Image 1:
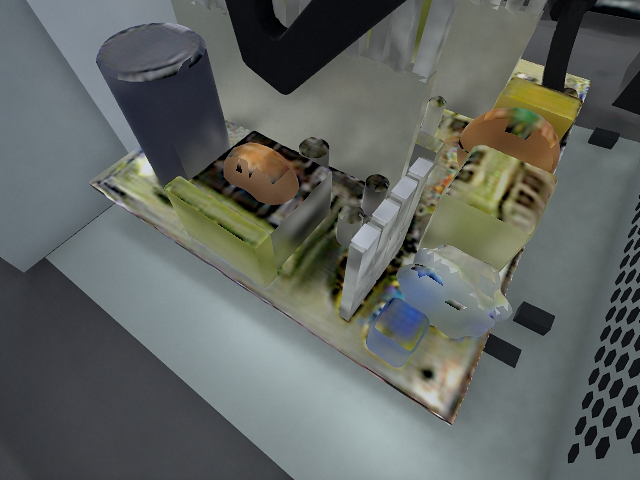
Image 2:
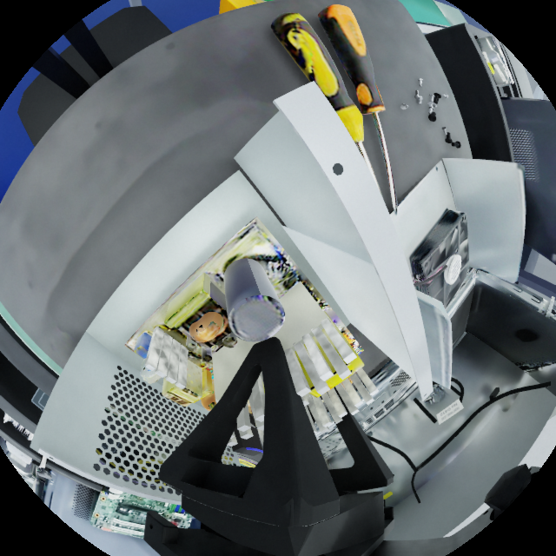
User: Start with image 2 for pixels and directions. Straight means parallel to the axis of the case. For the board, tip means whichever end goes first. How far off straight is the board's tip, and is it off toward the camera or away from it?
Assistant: 4°, toward the camera

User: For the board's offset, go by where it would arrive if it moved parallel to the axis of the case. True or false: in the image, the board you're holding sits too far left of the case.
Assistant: False

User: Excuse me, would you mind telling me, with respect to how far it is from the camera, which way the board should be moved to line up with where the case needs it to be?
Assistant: Nearer the camera

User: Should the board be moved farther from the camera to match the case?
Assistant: No

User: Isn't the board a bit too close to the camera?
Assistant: No

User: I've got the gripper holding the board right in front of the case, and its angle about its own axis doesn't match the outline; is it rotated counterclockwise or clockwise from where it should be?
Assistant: It's rotated 2° counterclockwise from where it should be.

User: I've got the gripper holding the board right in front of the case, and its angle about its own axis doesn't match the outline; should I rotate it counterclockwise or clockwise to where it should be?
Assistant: Rotate it 2° clockwise.

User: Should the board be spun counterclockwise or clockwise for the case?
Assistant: Clockwise

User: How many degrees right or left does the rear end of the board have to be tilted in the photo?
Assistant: 5° right.

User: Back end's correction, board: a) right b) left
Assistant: a
